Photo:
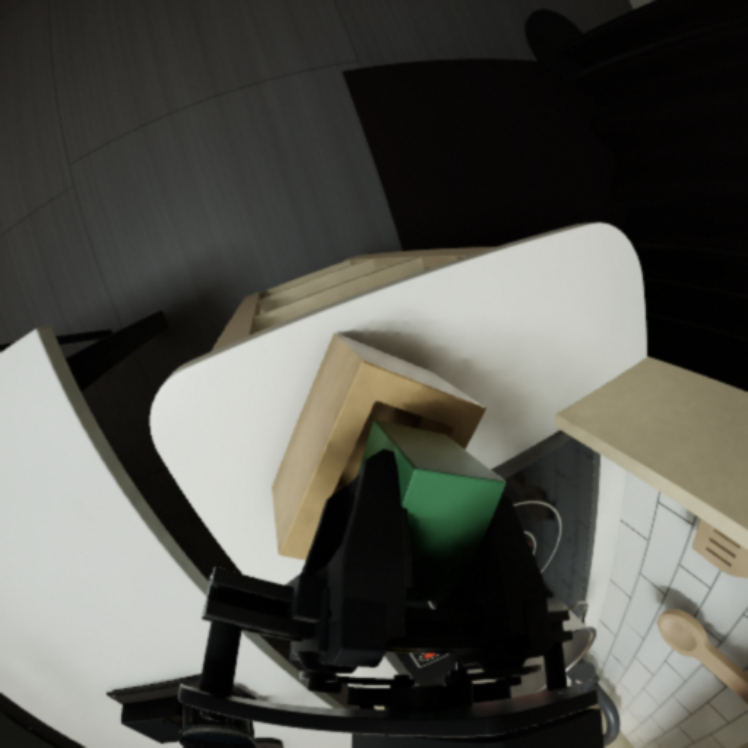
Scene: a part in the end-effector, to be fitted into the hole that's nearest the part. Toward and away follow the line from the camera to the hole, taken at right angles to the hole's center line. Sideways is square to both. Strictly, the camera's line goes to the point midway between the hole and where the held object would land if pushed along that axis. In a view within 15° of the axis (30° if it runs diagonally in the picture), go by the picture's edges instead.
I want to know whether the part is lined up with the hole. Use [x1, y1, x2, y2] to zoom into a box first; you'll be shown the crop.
[270, 390, 510, 630]
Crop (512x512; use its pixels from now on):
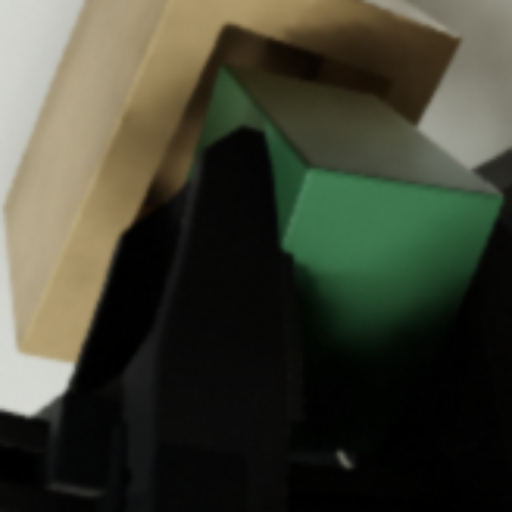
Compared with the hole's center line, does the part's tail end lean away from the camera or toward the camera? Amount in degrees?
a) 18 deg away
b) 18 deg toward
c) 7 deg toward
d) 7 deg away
c
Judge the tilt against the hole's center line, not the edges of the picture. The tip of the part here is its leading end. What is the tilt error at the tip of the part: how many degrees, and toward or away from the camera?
7° away from the camera
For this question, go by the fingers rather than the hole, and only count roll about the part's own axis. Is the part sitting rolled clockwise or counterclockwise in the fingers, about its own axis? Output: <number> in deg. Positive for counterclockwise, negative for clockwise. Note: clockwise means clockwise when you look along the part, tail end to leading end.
7
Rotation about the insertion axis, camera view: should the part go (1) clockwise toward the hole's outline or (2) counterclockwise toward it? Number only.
1
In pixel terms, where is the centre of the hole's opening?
[254, 175]
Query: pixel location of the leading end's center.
[263, 194]
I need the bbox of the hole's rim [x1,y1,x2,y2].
[113, 21, 394, 296]
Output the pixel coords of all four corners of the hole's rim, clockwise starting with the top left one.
[224, 21], [394, 79], [278, 296], [113, 265]
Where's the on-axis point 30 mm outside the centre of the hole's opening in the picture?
[328, 290]
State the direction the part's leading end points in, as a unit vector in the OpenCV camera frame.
[-0.24, -0.17, 0.96]
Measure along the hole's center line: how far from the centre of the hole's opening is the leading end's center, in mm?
4.8 mm
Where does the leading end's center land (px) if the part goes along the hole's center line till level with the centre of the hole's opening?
[254, 178]
